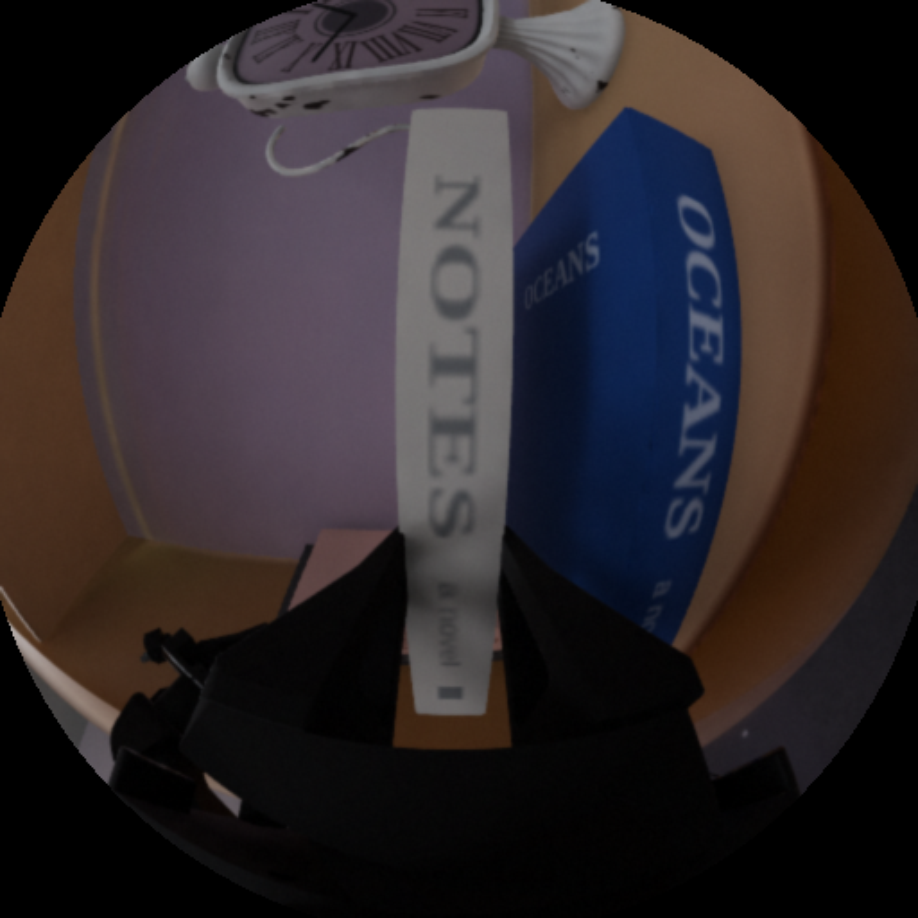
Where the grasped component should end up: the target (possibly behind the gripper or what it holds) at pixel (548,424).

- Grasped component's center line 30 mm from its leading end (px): (426, 422)
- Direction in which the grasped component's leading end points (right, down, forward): [1.00, 0.02, 0.01]
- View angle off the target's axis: 69 deg
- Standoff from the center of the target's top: 29.8 mm
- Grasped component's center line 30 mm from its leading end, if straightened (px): (426, 422)
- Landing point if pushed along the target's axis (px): (538, 425)
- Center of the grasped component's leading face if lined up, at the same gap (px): (489, 422)
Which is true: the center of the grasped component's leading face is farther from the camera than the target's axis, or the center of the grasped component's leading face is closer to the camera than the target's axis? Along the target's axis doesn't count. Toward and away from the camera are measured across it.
Farther
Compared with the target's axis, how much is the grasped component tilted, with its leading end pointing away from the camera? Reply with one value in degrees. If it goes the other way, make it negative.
-5
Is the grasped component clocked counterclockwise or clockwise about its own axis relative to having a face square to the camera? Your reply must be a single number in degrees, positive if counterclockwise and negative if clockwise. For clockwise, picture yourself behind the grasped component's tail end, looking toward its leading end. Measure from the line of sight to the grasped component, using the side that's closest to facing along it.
-7
